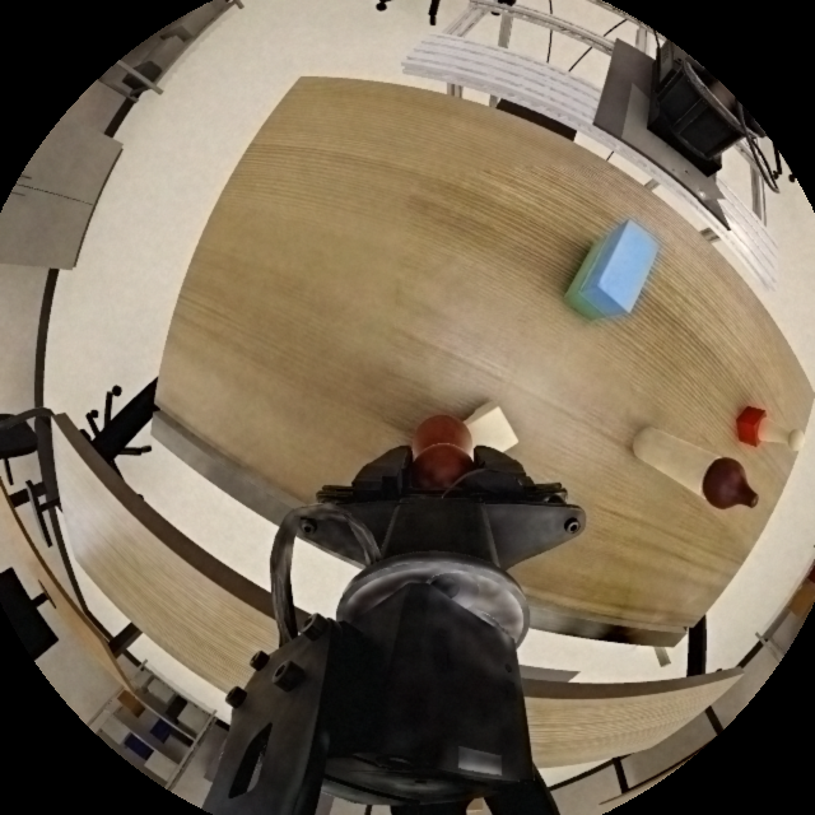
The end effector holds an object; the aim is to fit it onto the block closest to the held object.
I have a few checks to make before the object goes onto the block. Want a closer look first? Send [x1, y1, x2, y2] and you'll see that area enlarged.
[300, 350, 590, 640]
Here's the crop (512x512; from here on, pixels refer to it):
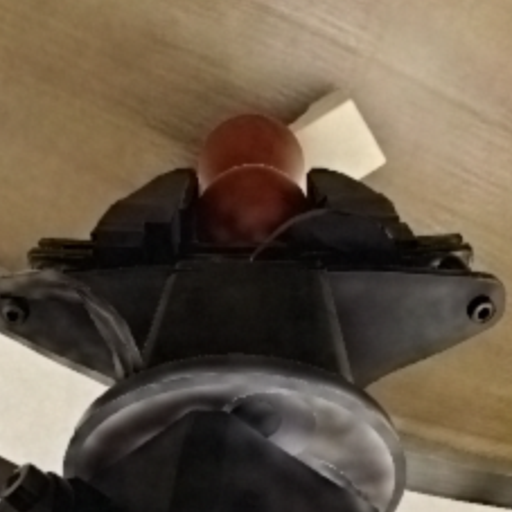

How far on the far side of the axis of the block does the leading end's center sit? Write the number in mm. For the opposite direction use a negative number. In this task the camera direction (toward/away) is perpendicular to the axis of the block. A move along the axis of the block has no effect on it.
-7.0

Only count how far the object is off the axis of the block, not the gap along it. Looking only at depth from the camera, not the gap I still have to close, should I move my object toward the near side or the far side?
Toward the far side.

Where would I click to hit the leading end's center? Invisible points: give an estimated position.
[251, 164]

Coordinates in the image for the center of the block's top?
[300, 173]

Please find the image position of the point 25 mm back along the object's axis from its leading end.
[252, 185]

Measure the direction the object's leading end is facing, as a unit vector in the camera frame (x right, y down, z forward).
[0.10, -0.16, 0.98]

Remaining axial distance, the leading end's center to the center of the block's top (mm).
Hard to tell at this size: about 0 to 7 mm. A closer look would settle it.

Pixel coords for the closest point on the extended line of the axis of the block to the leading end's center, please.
[300, 175]

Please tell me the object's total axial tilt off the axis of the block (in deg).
1°
